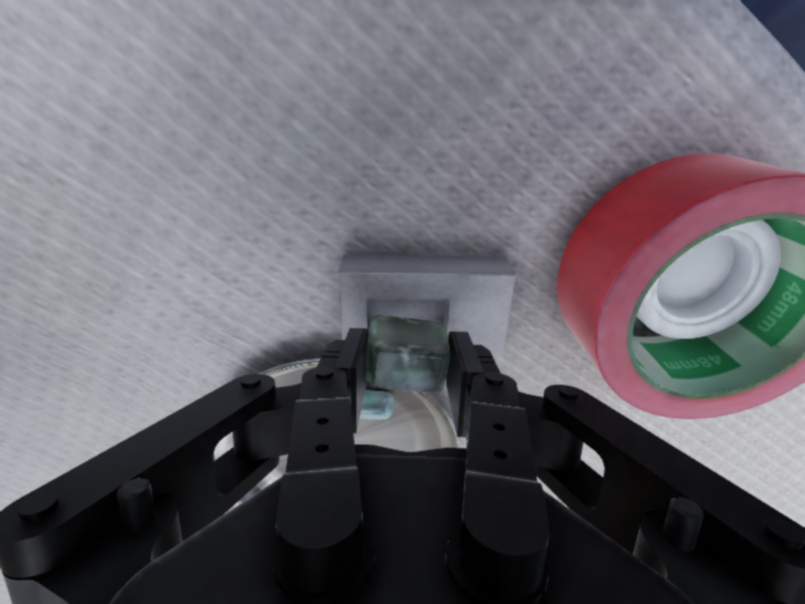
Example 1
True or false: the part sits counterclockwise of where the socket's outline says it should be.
False.

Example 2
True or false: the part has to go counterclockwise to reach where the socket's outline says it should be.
True.

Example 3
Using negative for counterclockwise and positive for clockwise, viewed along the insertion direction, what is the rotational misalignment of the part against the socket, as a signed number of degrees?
+6.7°
